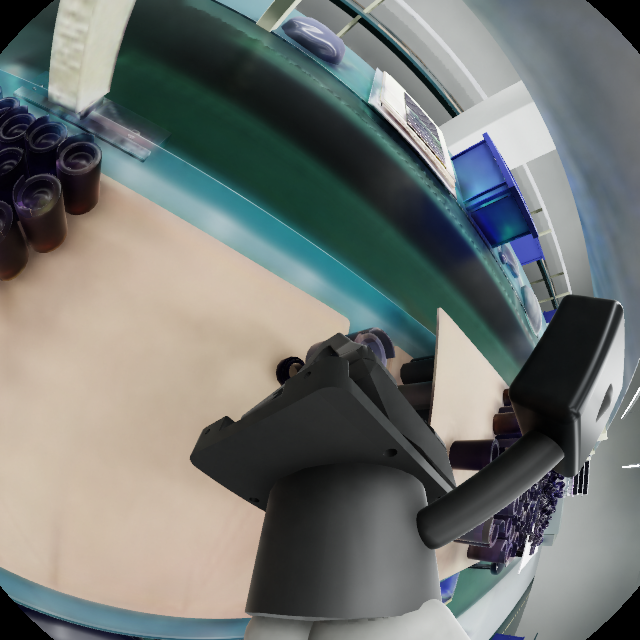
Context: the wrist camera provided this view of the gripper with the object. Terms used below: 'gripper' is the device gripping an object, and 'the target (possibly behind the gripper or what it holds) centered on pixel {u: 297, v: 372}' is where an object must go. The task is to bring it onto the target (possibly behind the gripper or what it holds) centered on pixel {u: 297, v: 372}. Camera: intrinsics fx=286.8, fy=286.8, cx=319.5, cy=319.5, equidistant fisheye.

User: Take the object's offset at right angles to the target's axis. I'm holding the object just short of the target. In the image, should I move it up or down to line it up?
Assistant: down

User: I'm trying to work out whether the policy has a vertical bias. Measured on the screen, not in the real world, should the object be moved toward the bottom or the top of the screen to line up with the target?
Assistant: Bottom

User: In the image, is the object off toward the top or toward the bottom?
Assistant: Top

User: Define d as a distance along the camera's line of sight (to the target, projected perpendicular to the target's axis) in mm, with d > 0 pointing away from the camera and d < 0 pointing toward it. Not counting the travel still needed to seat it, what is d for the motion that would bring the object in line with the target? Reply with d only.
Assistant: -3.0
